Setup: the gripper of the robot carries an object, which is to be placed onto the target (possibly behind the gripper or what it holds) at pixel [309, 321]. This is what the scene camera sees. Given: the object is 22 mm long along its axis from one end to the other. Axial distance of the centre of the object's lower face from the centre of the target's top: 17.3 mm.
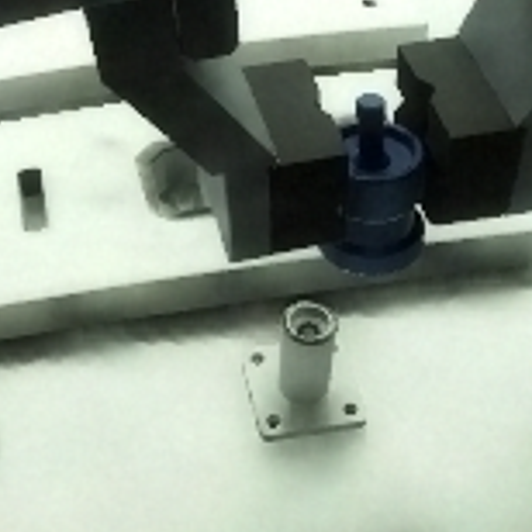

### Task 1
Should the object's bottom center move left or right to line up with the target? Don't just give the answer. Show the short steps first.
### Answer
Bottom at (369, 240), target at (309, 321)
Gap along the axis ≈ 17.3 mm
Pushed straight on, it lands at (357, 324)
Its miss has a component of 48.5 px right
Scale that way ≈ 6.75 px/mm
Offset = 48.5 / 6.75 = 7.2 mm
Answer: left
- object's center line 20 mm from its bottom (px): (370, 116)
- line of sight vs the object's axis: 48°
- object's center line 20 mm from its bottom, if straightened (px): (383, 121)
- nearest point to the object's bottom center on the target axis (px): (316, 236)
